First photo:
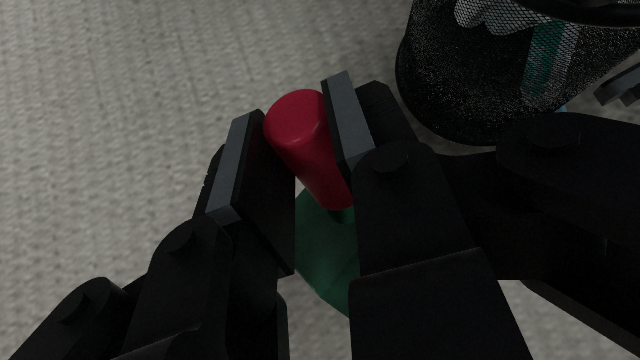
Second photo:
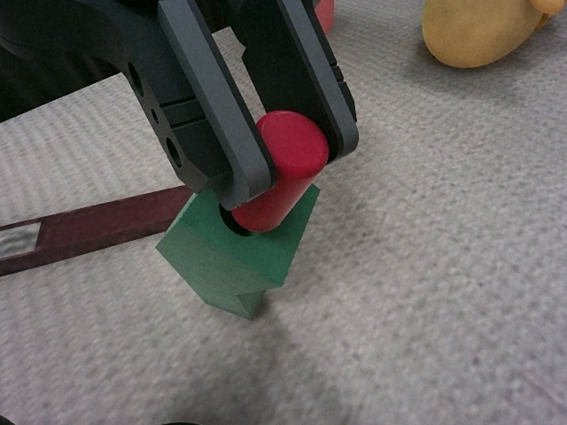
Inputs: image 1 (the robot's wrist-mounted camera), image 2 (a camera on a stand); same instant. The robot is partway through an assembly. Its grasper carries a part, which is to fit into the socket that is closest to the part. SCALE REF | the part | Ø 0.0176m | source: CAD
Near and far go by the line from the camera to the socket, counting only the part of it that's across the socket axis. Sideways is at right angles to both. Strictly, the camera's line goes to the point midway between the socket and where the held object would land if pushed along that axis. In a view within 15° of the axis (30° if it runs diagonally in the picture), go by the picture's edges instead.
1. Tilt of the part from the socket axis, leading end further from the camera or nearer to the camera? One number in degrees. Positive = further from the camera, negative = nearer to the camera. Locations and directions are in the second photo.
7
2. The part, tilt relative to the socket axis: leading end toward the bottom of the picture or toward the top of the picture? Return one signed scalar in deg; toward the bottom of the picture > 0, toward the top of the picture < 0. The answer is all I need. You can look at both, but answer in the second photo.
13
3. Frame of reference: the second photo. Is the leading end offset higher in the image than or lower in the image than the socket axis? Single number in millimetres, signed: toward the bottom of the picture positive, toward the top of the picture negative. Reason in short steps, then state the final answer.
Leading end at (257, 207), socket at (246, 209)
Gap along the axis ≈ 5.2 mm
Pushed straight in, it lands at (249, 212)
Its miss has a component of 5.0 px toward the bottom of the picture
Scale that way ≈ 3.04 px/mm
Offset = 5.0 / 3.04 = 1.6 mm
Answer: 1.6
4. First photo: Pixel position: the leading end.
(341, 186)
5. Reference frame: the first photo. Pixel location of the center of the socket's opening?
(352, 198)
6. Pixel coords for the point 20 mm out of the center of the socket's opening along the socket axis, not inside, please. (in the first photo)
(317, 158)
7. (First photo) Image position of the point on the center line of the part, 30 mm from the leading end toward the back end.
(300, 126)
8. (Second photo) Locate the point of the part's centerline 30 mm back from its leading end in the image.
(287, 151)
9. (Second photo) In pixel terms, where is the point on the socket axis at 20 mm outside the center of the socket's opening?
(277, 186)
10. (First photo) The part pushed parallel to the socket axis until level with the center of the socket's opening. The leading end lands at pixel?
(349, 196)
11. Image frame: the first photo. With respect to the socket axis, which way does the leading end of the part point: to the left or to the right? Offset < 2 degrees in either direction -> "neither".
Left
